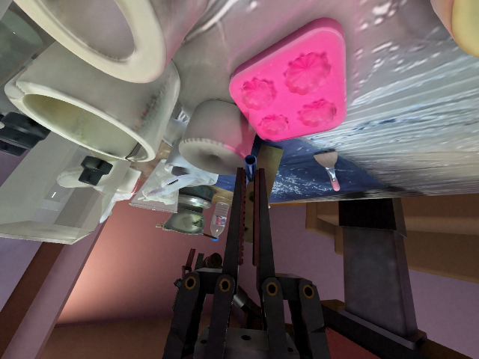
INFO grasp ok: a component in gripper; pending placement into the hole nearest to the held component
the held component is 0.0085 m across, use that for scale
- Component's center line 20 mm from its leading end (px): (250, 171)
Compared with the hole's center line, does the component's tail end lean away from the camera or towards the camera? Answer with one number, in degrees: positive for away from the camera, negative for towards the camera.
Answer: -2
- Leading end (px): (251, 179)
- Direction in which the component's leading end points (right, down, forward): [0.09, 0.33, 0.94]
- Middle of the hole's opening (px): (254, 196)
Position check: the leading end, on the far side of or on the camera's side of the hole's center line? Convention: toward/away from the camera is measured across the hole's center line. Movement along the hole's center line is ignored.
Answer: Far side
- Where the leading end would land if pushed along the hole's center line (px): (250, 191)
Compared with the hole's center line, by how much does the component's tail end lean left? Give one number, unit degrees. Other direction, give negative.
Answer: 1
